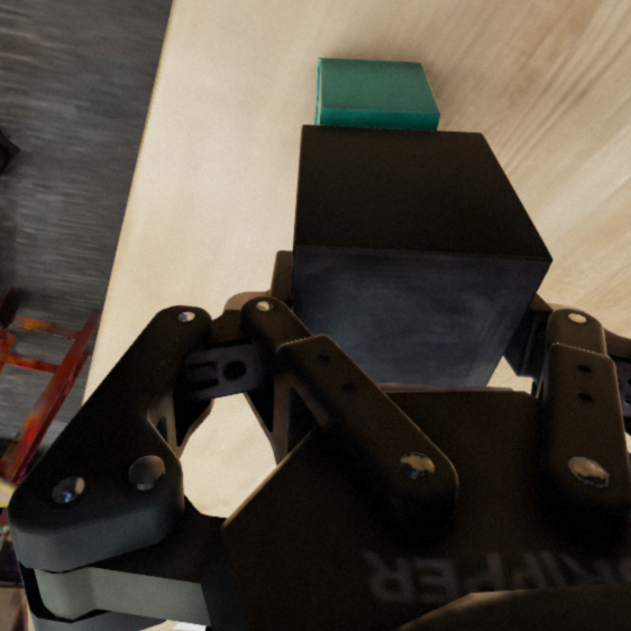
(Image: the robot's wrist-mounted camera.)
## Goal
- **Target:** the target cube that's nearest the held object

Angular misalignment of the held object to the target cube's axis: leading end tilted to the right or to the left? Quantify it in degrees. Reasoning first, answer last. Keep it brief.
Leading end at [379, 201]
50 mm back along its center line: [393, 292]
If it were straight, that would be at [392, 297]
The difference has a component of 2.0 px to the right
At about 3.11 px/mm, that's 2.0 / 3.11 = 0.6 mm
Its tail end leans asin(0.6 / 50) = 1° that way, so its leading end points to the left
=> 1° left
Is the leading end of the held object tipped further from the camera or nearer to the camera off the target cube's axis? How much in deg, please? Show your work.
Leading end at [379, 201]
50 mm back along its center line: [393, 292]
If it were straight, that would be at [392, 297]
The difference has a component of 4.9 px nearer to the camera
At about 1.94 px/mm, that's 4.9 / 1.94 = 2.5 mm
Its tail end leans asin(2.5 / 50) = 3° that way, so its leading end points further from the camera
=> 3° further
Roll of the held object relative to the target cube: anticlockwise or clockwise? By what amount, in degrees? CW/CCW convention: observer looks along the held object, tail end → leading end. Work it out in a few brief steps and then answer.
Across its leading end, its midline runs from [298, 197] to [459, 205]
Matched to the target cube, that would run from [298, 197] to [459, 204]
So it's rolled about 0°
=> 0°
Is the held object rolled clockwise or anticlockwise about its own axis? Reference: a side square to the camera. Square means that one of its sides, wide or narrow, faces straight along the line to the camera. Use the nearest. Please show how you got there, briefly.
Across its leading end, its midline runs from [298, 197] to [459, 205]
Square to the camera, that would run from [300, 214] to [462, 187]
So it's rolled about 15° clockwise
=> clockwise
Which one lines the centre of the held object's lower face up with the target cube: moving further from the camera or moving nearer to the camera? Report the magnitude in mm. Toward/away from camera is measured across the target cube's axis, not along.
15.1 mm nearer
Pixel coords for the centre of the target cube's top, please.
[372, 162]
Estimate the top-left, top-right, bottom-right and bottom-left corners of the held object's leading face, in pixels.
[301, 122], [482, 131], [441, 263], [295, 256]
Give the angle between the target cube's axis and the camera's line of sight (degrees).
35
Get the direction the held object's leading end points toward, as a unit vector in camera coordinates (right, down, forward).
[0.03, -0.64, 0.77]
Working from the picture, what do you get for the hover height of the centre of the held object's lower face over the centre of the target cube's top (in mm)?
5.8
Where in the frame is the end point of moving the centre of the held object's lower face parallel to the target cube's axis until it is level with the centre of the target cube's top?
[377, 192]
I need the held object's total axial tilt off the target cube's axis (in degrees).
3
